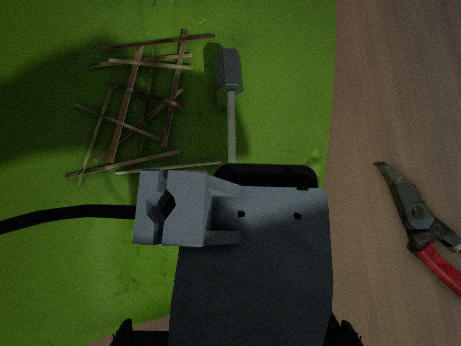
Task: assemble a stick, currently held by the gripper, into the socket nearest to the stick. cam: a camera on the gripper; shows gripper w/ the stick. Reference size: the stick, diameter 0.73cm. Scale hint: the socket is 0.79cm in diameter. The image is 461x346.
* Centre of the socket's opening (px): (230, 90)
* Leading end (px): (231, 92)
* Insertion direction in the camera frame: [-0.09, -0.99, 0.13]
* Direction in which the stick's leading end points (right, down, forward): [-0.01, -0.98, 0.22]
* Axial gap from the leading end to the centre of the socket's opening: 5.7 mm
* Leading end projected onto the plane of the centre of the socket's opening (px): (230, 86)
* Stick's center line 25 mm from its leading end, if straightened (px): (233, 117)
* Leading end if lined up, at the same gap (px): (231, 96)

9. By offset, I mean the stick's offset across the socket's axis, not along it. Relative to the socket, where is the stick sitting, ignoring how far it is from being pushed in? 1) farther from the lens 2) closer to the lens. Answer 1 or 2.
2

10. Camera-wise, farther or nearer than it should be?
Nearer

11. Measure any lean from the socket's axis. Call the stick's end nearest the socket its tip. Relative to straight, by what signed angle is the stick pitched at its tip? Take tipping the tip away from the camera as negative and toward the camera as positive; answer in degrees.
-5°

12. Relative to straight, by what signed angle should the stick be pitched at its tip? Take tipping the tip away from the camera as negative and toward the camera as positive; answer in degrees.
+5°
